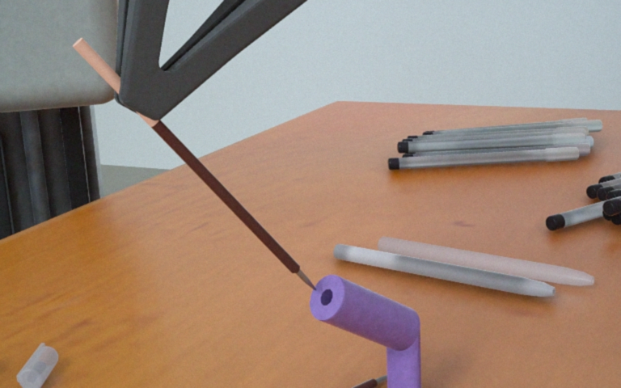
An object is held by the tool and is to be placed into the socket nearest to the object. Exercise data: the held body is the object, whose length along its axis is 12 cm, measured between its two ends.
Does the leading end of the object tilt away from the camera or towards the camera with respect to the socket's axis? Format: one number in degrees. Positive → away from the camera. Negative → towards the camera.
-10

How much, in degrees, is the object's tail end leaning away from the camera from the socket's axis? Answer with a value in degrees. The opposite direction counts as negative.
10

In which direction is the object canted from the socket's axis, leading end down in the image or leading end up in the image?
Down

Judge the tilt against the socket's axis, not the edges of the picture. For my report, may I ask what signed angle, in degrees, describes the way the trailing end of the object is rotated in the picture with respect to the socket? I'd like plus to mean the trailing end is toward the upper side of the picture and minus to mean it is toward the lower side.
+20°

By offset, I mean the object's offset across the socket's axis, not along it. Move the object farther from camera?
No

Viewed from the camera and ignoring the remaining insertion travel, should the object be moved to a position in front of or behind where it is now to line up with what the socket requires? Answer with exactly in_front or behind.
in_front

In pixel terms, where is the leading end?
[316, 290]

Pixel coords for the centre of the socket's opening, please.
[326, 297]

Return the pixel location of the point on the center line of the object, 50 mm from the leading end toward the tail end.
[225, 196]

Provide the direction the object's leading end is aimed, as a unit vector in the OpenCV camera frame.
[0.61, 0.67, 0.42]

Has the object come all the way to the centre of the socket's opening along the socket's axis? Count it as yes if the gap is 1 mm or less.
No

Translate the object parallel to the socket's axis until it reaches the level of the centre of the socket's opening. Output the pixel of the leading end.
[324, 293]

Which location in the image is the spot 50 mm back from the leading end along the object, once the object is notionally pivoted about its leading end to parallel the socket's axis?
[208, 245]

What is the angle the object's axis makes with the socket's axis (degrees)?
22°

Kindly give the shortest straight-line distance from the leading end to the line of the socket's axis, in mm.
2.1 mm
